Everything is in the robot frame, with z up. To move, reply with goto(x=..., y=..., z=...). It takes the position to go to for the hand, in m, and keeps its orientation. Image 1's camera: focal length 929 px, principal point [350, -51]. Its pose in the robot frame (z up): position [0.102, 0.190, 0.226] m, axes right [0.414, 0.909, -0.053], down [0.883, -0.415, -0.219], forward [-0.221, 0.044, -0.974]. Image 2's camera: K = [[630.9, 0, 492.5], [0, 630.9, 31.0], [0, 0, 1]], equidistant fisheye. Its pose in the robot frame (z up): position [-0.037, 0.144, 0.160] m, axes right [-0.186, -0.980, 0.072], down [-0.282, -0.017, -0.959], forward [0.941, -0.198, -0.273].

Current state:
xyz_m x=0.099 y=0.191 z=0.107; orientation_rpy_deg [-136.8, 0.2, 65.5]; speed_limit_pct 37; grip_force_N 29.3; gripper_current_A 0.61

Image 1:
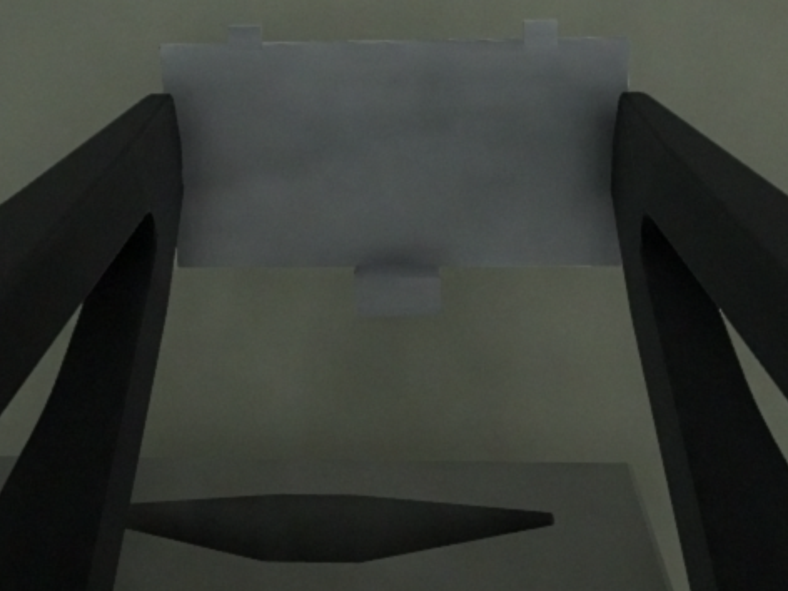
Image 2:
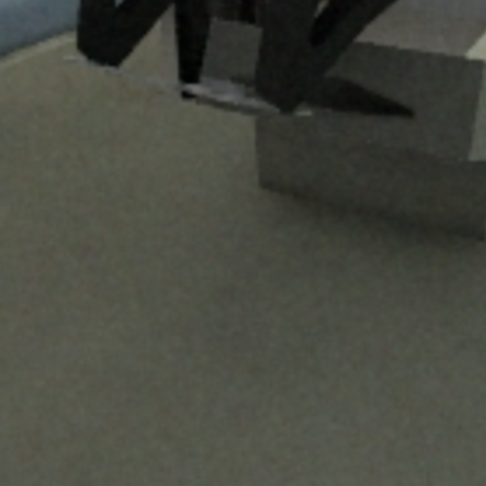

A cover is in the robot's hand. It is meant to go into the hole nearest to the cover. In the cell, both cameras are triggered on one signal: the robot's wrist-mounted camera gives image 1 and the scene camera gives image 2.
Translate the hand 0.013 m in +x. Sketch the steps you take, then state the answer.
Now at x=0.099 y=0.191 z=0.107
Move by x=0.013 y=0.000 z=0.000
x: 0.099 + 0.013 = 0.112
y: 0.191 + 0.000 = 0.191
z: 0.107 + 0.000 = 0.107
Answer: goto(x=0.112, y=0.191, z=0.107)
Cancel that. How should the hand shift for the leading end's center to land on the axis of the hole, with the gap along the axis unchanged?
goto(x=0.096, y=0.179, z=0.112)
